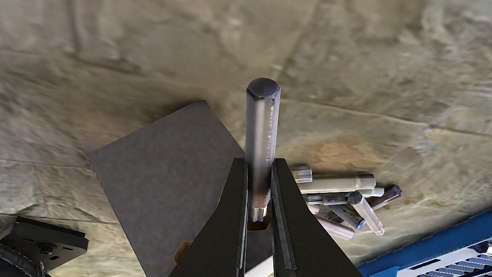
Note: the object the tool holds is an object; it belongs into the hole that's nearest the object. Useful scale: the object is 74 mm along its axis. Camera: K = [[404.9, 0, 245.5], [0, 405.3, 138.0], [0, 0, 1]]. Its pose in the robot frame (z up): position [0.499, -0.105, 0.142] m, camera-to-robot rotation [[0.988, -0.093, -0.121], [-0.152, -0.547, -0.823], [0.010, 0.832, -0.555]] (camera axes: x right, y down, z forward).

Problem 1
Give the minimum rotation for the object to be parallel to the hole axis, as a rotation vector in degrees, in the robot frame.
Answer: [9, -1, 1]

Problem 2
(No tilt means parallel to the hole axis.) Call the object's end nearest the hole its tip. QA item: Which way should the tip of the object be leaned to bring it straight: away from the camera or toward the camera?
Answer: The tip should be leaned 9° away from the camera.

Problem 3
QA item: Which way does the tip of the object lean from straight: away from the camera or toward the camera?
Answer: The tip leans 9° toward the camera.

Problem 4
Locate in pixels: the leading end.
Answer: (256, 215)

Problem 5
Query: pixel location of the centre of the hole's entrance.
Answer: (256, 216)

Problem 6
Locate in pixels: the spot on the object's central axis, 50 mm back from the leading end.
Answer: (260, 139)

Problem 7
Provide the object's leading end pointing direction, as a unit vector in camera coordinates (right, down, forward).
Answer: [-0.01, 0.68, 0.73]

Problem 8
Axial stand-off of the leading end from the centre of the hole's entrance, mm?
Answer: 1 mm

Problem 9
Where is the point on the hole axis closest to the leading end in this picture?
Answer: (256, 215)

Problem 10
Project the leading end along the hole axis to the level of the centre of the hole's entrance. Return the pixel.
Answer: (256, 216)
